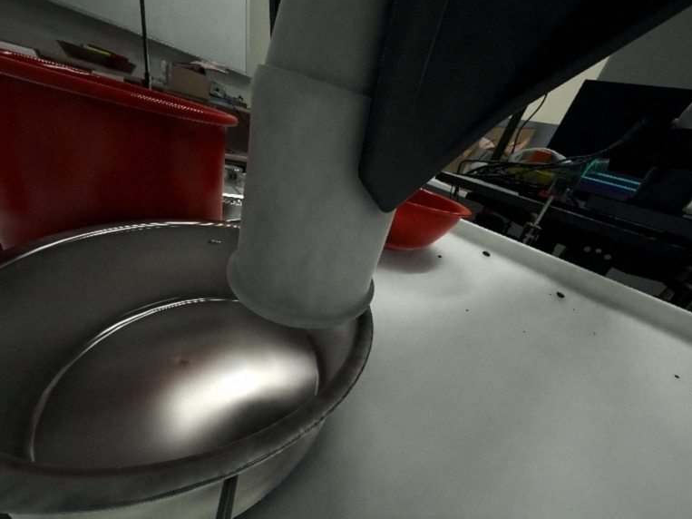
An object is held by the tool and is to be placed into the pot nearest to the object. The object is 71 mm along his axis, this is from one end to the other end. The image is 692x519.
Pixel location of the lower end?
(305, 274)

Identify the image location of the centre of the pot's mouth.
(214, 282)

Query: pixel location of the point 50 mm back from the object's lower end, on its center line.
(345, 101)

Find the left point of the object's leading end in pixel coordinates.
(228, 267)

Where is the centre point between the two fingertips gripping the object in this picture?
(322, 163)

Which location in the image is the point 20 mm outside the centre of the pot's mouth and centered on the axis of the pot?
(216, 219)

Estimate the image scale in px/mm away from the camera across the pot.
2.1

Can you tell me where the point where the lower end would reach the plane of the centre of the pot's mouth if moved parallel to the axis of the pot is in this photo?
(302, 287)

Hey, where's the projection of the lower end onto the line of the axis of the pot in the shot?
(214, 268)

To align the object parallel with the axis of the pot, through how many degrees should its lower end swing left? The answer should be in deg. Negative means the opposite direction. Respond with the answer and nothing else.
+1

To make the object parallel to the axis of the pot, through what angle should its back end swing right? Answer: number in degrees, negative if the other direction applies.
+1

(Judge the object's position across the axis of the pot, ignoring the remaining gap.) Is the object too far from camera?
Yes

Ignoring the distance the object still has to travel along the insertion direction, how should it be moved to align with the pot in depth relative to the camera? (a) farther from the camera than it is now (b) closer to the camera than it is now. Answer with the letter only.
b

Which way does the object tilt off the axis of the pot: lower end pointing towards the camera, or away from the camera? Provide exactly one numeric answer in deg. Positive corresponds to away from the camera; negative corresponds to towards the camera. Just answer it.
+6

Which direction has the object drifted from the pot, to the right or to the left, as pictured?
It has drifted to the right.
